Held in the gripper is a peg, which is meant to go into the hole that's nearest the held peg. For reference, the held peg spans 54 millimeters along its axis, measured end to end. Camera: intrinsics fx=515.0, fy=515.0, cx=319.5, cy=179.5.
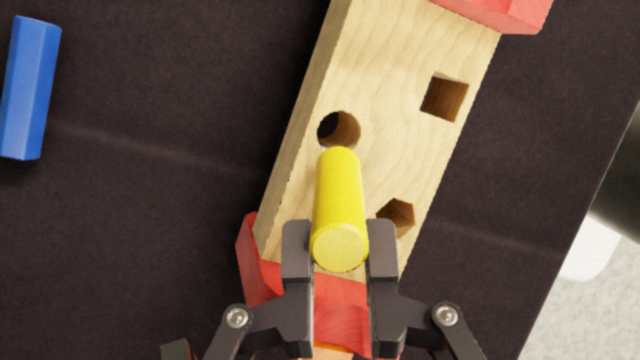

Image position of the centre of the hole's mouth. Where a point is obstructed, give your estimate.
[338, 133]

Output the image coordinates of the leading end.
[338, 165]

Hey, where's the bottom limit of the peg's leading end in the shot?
[337, 185]

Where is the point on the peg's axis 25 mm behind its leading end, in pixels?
[338, 198]

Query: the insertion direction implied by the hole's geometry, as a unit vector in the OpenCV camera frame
[-0.23, -0.28, 0.93]

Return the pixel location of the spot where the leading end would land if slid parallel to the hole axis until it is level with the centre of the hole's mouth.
[333, 161]

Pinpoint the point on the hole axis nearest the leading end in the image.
[343, 137]

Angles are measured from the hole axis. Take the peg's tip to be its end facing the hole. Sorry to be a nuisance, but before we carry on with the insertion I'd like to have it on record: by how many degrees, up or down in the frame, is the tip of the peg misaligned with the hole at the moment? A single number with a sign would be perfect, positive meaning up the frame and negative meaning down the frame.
+8.8°

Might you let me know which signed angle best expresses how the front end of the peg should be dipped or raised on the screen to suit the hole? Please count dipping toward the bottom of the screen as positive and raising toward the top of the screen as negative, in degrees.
+8.8°

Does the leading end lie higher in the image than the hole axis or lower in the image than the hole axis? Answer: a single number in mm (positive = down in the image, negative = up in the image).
10.1

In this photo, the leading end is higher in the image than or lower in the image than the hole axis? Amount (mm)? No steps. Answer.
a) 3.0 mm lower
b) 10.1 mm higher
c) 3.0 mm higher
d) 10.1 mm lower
d

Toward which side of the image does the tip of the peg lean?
Right

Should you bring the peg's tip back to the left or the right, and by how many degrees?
The left, 14.7°

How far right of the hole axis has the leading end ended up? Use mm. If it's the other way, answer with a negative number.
-2.0

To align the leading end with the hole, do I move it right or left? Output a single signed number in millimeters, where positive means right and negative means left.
2.0

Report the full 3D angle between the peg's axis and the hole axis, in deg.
17.3
